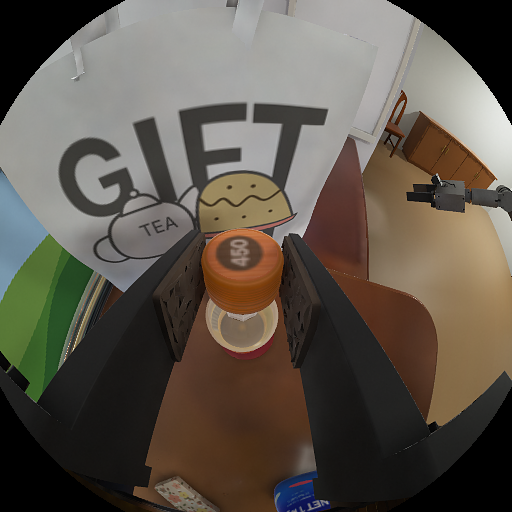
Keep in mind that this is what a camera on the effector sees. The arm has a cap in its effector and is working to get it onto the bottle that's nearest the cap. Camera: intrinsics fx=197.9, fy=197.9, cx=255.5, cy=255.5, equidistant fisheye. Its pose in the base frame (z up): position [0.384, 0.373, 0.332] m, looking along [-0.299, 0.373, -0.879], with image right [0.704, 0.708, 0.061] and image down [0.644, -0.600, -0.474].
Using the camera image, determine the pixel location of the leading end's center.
[242, 282]
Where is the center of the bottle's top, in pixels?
[241, 296]
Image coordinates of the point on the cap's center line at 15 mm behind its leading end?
[242, 259]
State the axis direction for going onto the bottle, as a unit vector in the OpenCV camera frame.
[-0.06, 0.47, 0.88]
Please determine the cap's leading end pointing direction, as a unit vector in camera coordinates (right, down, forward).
[-0.05, 0.69, 0.72]
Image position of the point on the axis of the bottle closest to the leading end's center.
[240, 272]
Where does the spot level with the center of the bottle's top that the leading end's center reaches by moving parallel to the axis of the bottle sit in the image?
[242, 304]
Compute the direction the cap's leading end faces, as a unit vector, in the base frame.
[0.20, -0.18, -0.96]
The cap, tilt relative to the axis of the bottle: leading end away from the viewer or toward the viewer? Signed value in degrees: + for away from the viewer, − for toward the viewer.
-16
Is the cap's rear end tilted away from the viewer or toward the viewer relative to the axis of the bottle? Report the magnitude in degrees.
away, 16°
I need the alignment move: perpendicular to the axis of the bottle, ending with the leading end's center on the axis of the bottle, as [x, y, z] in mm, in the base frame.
[-4.3, 2.8, 0.0]
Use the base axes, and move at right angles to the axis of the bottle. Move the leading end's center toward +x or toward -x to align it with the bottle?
-x
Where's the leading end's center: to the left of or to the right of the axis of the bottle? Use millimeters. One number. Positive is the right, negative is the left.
0.8
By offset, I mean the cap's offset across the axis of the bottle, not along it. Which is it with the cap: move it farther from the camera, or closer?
Move it farther from the camera, 5.0 mm.
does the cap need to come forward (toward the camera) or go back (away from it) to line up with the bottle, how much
back, 5.0 mm
